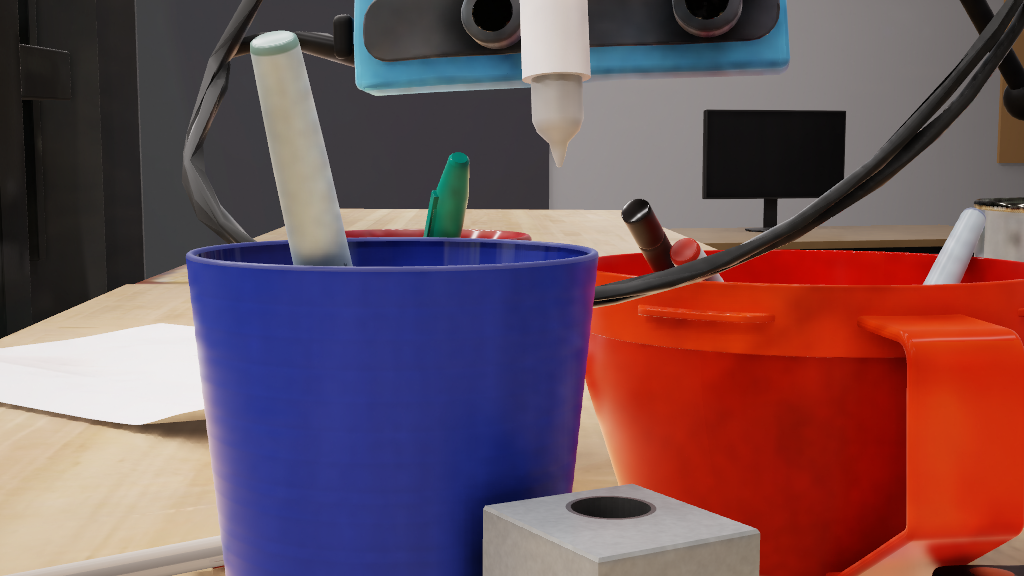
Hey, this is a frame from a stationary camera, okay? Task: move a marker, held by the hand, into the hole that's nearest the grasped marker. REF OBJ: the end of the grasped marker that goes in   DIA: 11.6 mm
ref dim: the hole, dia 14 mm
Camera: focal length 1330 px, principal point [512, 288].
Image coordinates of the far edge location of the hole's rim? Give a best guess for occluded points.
[610, 497]

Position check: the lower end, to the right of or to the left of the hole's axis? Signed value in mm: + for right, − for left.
-9.4

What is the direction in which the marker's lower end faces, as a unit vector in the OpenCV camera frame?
[0.04, 1.00, -0.03]

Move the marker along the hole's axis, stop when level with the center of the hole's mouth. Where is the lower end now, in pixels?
[556, 507]

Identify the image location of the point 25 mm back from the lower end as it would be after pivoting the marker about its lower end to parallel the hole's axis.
[561, 16]

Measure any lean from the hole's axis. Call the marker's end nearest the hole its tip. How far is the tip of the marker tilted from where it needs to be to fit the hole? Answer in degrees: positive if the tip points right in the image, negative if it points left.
+3°

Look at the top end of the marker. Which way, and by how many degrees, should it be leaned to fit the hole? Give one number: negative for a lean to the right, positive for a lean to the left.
-3°

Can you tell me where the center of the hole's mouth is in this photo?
[610, 507]

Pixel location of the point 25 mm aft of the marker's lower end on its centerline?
[553, 20]

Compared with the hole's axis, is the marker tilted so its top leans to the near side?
no

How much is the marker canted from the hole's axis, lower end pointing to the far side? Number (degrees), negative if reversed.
-7

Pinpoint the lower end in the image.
[559, 166]

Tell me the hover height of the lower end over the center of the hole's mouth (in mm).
58.9 mm
